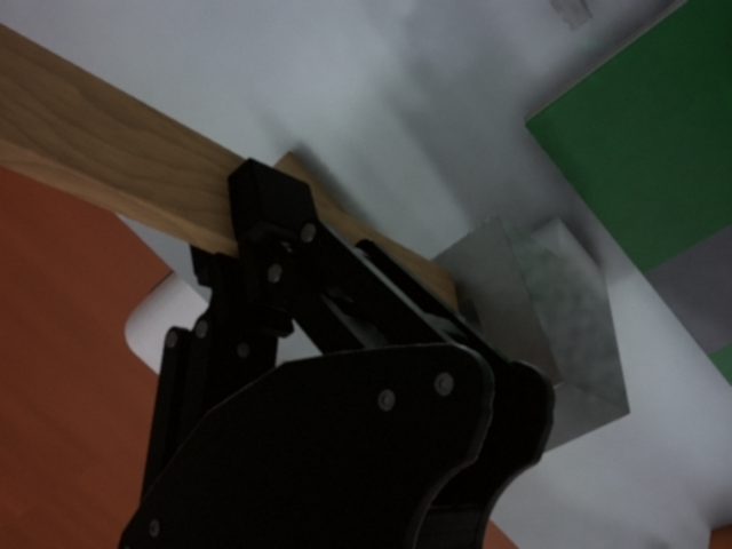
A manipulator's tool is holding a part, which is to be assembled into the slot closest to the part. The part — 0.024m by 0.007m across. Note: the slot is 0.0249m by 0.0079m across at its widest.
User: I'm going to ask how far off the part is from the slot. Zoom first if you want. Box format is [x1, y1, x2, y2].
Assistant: [350, 200, 580, 430]
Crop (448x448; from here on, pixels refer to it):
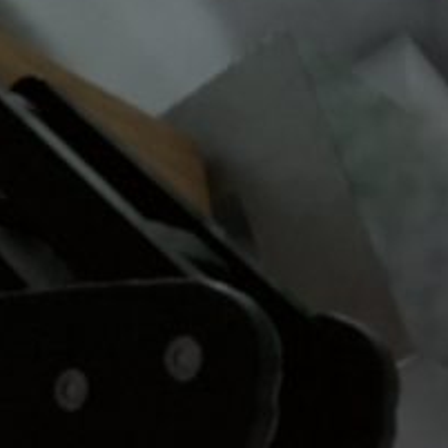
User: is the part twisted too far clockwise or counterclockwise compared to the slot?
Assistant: clockwise
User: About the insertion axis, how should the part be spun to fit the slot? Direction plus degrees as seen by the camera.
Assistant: CCW 8°
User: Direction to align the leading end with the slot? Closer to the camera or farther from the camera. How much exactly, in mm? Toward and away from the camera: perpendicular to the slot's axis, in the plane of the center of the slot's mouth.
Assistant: 11.7 mm closer
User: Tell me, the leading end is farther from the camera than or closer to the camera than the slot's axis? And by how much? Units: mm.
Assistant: 11.7 mm farther
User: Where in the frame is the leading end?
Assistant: (193, 215)
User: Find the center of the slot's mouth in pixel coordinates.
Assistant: (239, 271)
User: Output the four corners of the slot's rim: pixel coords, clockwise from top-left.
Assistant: (197, 214), (237, 189), (285, 333), (241, 357)
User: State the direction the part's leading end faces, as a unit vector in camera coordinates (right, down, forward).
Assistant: [0.67, 0.32, 0.67]
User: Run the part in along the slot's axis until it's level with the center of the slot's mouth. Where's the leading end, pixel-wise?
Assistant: (198, 218)
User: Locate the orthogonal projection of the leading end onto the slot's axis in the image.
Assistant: (234, 268)
